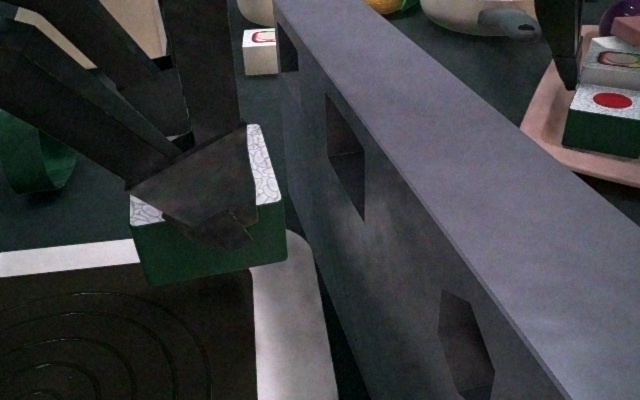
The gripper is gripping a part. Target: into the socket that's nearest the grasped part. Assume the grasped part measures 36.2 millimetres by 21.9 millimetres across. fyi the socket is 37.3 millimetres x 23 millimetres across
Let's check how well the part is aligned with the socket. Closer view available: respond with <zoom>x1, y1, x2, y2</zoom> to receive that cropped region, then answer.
<zoom>110, 0, 500, 390</zoom>
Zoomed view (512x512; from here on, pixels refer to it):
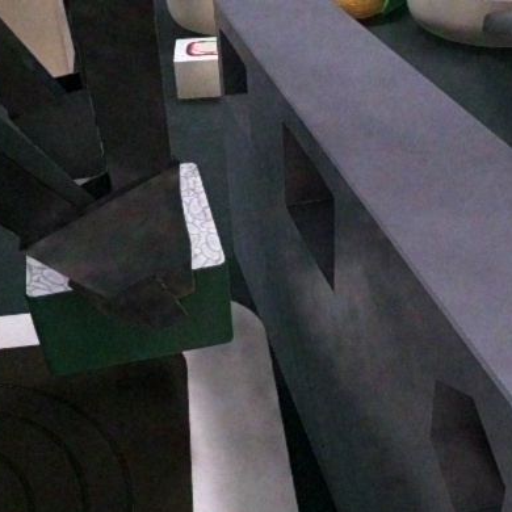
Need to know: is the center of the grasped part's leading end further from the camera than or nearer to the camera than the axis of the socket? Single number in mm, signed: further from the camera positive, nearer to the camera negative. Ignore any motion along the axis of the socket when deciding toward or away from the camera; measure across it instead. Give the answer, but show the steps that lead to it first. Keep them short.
Leading end at (215, 248), socket at (306, 202)
Gap along the axis ≈ 20.5 mm
Pushed straight in, it lands at (309, 232)
Its miss has a component of 2.6 px further from the camera
Scale that way ≈ 1.11 px/mm
Offset = 2.6 / 1.11 = 2.3 mm
So: 2.3
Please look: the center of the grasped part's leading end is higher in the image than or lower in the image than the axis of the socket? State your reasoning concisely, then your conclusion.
Leading end at (215, 248), socket at (306, 202)
Gap along the axis ≈ 20.5 mm
Pushed straight in, it lands at (309, 232)
Its miss has a component of 29.9 px toward the bottom of the picture
Scale that way ≈ 4.69 px/mm
Offset = 29.9 / 4.69 = 6.4 mm
So: lower
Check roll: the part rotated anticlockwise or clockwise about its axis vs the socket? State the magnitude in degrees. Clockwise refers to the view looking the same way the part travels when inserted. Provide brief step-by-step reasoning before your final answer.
Across its leading end, its midline runs from (211, 207) to (218, 284)
Matched to the socket, that would run from (210, 204) to (219, 288)
So it's rolled about 7° clockwise
So: 7 deg clockwise
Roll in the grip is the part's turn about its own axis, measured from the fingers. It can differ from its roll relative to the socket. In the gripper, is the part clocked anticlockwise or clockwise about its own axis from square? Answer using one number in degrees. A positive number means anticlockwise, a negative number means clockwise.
-9
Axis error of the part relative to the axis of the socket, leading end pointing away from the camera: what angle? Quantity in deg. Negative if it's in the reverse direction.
-1
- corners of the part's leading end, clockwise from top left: (197, 160), (229, 264), (235, 343), (204, 235)
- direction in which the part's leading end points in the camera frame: [0.97, -0.17, 0.17]
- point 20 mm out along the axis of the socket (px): (214, 217)
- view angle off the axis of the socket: 76 deg
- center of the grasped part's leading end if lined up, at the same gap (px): (211, 217)
